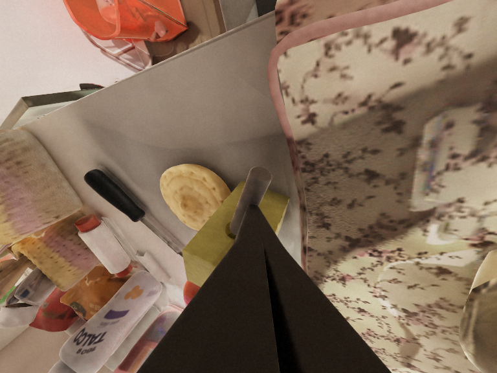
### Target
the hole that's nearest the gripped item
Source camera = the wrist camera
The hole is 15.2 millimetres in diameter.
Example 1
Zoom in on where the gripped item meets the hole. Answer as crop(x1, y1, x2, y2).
crop(170, 160, 270, 260)
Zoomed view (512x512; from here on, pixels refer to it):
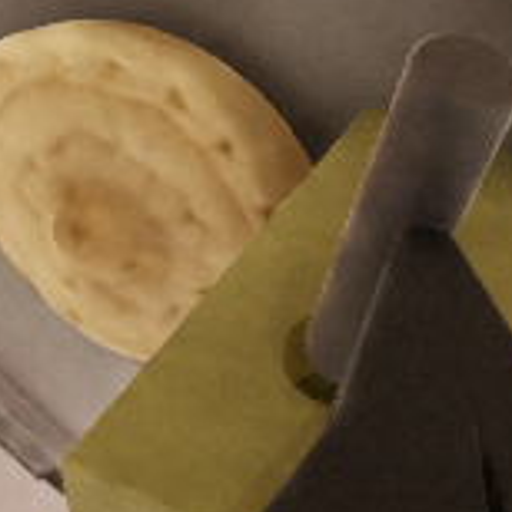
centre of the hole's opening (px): [346, 354]
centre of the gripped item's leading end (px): [345, 354]
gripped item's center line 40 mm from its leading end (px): [452, 107]
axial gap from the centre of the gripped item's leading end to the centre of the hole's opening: 2.0 mm
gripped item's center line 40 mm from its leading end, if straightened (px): [375, 60]
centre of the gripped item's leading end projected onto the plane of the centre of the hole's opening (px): [344, 365]

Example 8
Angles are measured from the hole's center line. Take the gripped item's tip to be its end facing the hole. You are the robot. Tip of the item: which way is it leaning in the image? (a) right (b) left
b

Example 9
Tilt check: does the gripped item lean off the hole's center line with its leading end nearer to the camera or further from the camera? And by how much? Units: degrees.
further, 7.3 degrees

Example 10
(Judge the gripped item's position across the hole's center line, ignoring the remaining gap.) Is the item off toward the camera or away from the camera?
toward the camera

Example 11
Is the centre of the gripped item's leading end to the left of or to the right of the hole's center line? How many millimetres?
left, 0.1 mm
